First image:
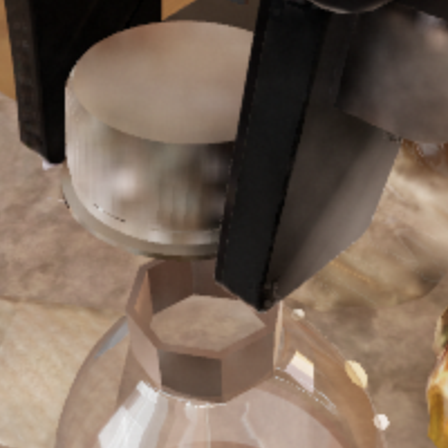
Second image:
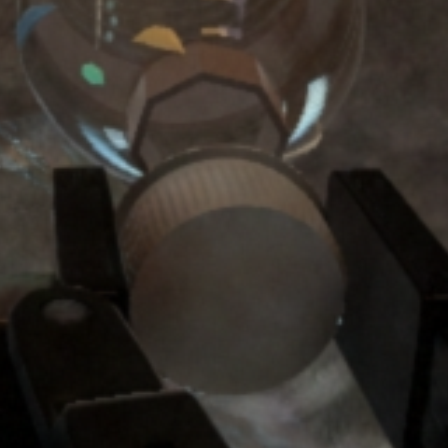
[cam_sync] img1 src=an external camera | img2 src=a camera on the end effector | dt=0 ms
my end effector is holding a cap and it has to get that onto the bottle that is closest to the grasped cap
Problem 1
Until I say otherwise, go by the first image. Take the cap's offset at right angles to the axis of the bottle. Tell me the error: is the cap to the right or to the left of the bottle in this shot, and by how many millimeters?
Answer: To the left, 2.5 millimeters

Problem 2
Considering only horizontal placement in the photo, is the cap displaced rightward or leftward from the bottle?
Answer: It's displaced leftward.

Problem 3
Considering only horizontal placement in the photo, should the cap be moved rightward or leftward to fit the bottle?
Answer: It should be moved rightward.

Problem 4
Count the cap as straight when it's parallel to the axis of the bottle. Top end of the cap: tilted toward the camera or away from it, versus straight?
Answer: Away

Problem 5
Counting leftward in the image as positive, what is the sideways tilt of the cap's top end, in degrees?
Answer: -8°

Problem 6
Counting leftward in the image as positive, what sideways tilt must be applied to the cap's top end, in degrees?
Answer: 8°

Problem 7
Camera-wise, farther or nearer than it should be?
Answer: Nearer

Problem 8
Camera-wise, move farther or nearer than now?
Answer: Farther

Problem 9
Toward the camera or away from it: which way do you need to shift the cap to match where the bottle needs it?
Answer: Away
